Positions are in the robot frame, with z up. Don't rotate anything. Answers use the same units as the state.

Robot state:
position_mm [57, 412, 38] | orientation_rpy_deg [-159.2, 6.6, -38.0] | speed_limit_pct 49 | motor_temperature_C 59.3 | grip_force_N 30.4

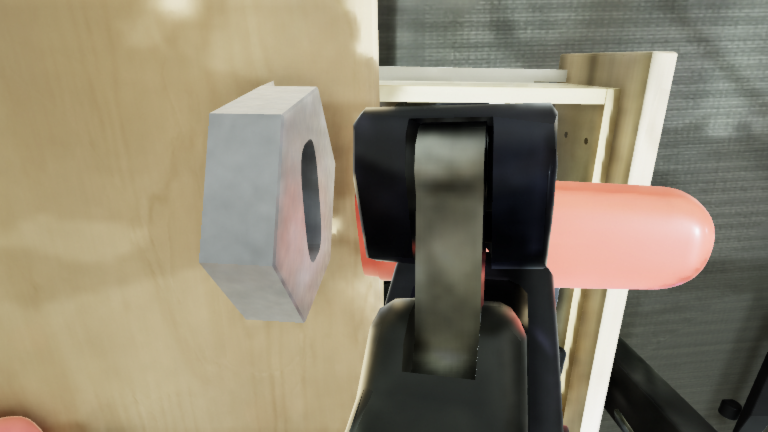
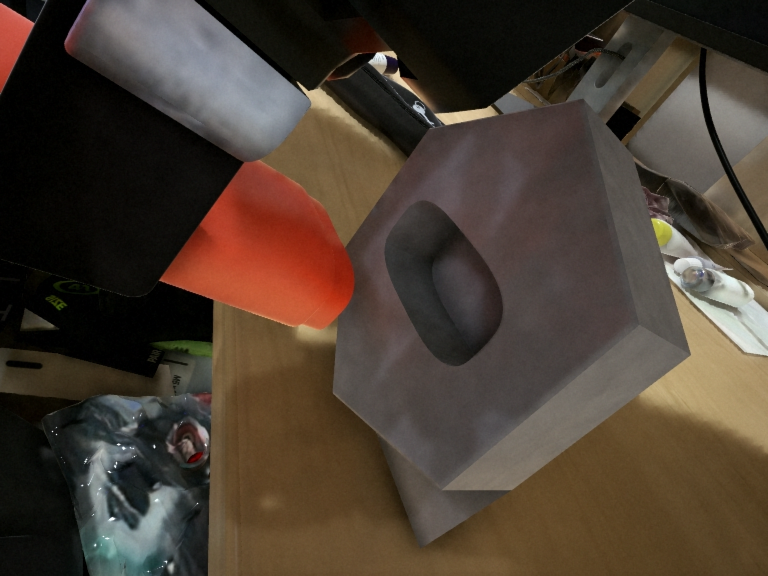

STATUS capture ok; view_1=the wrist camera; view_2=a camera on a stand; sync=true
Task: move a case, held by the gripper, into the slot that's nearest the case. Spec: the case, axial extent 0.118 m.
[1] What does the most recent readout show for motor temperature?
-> 59.3 C
